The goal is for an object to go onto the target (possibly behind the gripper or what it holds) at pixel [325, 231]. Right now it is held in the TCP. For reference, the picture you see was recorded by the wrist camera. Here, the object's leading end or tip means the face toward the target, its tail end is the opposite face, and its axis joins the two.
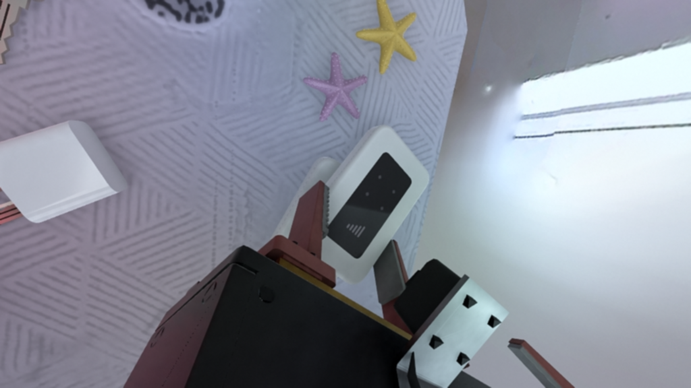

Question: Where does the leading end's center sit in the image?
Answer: [360, 202]

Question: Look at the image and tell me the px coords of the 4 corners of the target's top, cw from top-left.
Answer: [325, 153], [387, 192], [324, 301], [254, 276]

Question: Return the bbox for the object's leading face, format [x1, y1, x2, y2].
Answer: [284, 121, 420, 282]

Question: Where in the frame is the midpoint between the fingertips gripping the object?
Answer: [351, 222]

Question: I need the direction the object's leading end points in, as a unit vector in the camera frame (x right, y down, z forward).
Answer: [-0.46, -0.09, 0.88]

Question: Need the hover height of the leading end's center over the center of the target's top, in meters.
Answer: 0.0124 m

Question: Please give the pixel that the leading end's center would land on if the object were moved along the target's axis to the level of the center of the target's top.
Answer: [353, 198]

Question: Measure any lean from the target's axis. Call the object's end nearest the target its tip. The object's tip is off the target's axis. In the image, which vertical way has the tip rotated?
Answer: Down

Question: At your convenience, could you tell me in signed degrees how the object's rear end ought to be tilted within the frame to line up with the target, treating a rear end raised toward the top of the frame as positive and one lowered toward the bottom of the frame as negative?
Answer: -6°

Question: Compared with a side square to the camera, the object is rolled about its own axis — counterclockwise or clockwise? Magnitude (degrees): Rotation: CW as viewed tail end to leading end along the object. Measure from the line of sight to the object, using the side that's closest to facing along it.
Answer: Clockwise, 27°

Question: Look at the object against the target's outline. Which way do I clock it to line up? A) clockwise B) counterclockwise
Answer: B

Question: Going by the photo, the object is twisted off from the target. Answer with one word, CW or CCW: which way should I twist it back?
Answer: CCW

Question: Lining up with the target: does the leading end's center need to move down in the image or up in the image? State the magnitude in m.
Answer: Down, 0.0226 m

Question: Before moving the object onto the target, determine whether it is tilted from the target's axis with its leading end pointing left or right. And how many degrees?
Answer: Left, 6°

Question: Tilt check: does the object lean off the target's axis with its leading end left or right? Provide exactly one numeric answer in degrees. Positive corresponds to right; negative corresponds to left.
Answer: -6

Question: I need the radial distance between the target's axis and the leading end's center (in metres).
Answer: 0.0315 m
